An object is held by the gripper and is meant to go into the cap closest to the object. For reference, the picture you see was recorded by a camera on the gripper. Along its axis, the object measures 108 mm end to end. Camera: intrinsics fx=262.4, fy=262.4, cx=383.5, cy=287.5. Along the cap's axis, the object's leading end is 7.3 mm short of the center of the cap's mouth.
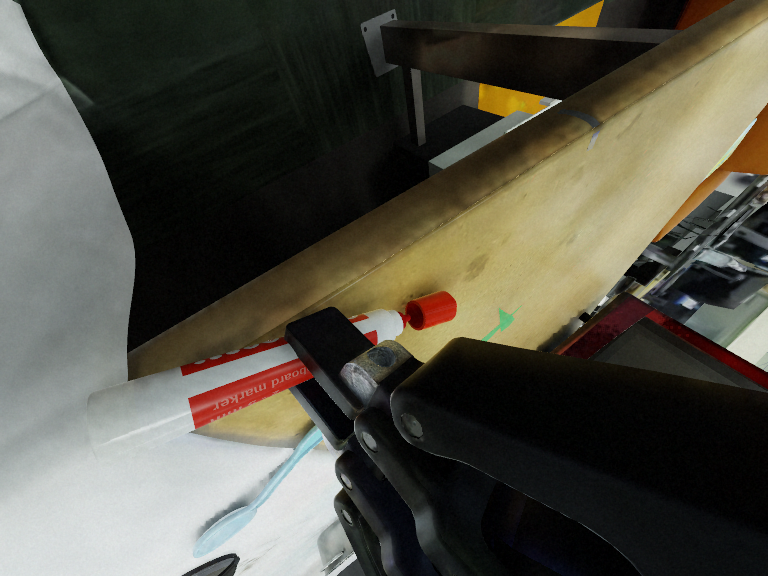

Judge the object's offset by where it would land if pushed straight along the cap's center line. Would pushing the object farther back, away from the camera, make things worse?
No
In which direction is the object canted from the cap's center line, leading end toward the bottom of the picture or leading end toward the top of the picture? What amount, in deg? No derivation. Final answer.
1° up
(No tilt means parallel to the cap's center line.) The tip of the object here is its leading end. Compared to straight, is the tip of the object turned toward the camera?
No
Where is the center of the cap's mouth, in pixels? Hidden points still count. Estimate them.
(414, 315)
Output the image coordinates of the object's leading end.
(408, 317)
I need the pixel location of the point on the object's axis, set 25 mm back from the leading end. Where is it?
(369, 331)
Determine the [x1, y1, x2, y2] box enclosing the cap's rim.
[406, 303, 423, 328]
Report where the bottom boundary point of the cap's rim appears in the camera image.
(418, 328)
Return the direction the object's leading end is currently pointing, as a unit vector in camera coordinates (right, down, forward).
[0.75, -0.18, 0.64]
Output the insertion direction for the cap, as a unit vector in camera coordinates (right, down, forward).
[0.82, -0.19, 0.54]
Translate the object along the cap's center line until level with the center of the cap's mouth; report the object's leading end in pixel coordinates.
(419, 313)
